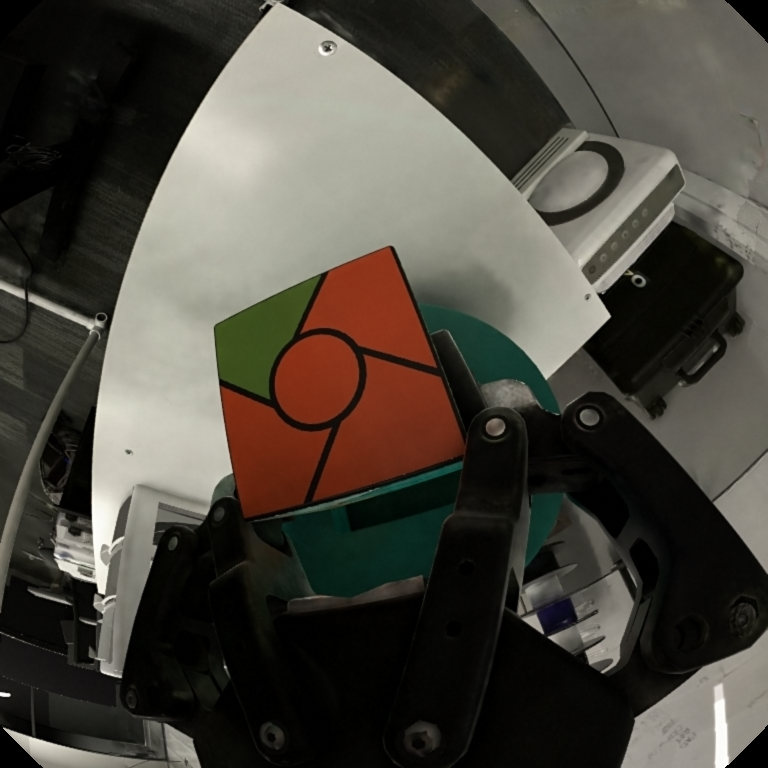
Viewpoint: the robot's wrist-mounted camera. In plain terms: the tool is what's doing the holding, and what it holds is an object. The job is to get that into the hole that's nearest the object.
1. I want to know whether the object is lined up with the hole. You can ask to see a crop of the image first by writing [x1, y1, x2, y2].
[150, 270, 510, 630]
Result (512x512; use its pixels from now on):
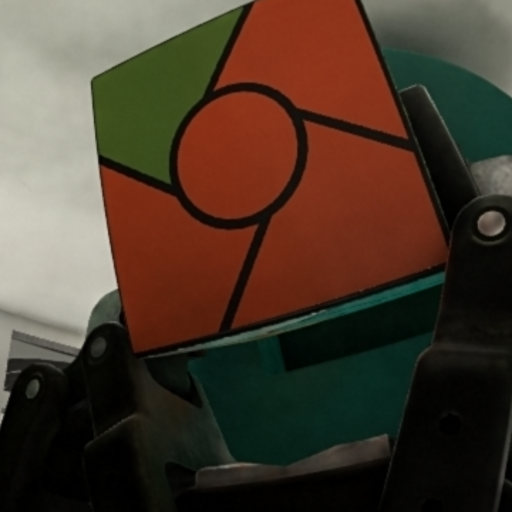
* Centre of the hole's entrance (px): (346, 244)
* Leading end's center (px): (322, 211)
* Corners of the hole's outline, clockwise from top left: (226, 180), (415, 126), (486, 313), (264, 376)
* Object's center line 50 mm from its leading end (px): (251, 165)
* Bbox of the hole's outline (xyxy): [226, 126, 486, 376]
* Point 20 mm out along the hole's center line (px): (338, 219)
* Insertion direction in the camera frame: [0.12, 0.46, 0.88]
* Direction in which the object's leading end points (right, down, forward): [0.23, 0.26, 0.94]
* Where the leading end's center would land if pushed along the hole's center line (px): (327, 224)

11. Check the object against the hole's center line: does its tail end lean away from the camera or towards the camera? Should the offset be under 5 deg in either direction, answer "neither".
Towards

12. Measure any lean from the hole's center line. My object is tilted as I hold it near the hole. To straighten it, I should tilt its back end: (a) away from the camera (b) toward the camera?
a

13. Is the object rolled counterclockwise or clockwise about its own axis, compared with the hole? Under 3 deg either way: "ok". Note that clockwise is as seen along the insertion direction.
ok

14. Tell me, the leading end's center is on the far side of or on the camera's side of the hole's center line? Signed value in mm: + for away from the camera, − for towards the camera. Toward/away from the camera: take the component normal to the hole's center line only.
7.7

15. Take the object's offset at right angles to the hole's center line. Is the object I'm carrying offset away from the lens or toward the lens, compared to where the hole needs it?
It's offset away from the lens.

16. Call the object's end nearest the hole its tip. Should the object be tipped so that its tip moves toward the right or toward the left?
Its tip should move toward the left.

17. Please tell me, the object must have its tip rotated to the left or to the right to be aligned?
To the left.

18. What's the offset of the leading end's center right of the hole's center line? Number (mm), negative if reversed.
-3.4

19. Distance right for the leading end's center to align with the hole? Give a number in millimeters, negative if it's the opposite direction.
3.4
